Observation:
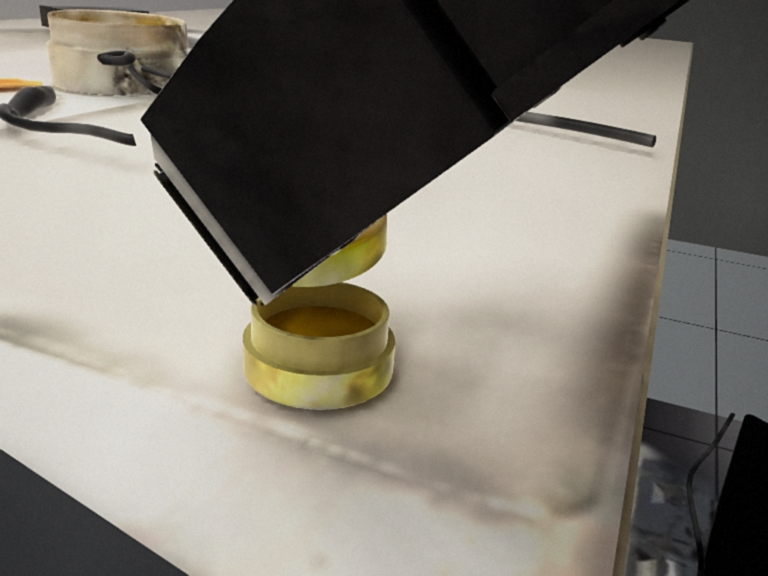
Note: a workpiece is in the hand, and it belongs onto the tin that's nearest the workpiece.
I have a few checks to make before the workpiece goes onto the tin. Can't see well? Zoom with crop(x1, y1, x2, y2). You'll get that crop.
crop(180, 130, 450, 400)
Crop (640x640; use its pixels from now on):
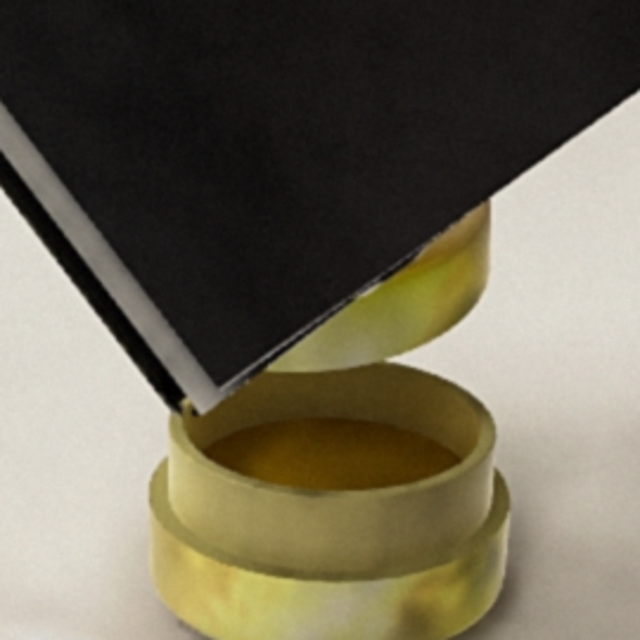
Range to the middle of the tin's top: 14.5 cm
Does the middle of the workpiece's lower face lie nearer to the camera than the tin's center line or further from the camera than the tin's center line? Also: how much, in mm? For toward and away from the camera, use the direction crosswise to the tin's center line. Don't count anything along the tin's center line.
Further, 6.9 mm
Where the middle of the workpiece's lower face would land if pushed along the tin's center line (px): (305, 384)
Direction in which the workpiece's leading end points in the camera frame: [-0.01, 0.81, 0.59]
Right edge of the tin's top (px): (497, 424)
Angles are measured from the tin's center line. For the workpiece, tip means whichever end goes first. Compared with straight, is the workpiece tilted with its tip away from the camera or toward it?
It's tilted with its tip away from the camera.
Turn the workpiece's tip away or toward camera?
toward
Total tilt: 13°
